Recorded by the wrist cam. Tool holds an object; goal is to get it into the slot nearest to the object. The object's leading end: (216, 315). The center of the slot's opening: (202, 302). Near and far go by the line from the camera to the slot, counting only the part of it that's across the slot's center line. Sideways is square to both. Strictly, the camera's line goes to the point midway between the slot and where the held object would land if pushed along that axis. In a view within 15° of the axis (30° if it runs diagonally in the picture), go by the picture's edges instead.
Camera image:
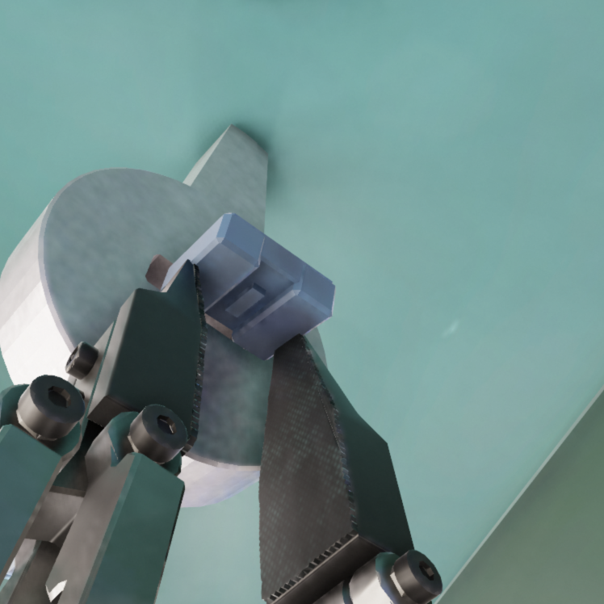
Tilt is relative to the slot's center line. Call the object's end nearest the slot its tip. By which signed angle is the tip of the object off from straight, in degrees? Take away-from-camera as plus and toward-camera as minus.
+8°
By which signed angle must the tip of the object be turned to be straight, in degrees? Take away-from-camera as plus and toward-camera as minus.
-8°
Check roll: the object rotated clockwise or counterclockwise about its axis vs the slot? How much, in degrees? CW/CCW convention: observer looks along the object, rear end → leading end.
2° counterclockwise
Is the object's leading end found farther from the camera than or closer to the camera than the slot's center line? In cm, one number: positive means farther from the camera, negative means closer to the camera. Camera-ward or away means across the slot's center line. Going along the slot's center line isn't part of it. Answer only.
-0.34
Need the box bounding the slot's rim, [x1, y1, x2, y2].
[144, 251, 255, 352]
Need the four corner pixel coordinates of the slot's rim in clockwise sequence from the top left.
(155, 251), (255, 323), (249, 352), (144, 278)
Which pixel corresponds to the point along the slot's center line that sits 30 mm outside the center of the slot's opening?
(289, 224)
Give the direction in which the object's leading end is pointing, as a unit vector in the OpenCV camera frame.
[-0.57, 0.48, 0.67]
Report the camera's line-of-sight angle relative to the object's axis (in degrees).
45
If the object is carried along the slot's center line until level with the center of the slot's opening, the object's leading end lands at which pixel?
(208, 322)
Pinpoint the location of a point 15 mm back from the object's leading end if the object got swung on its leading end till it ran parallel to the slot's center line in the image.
(259, 277)
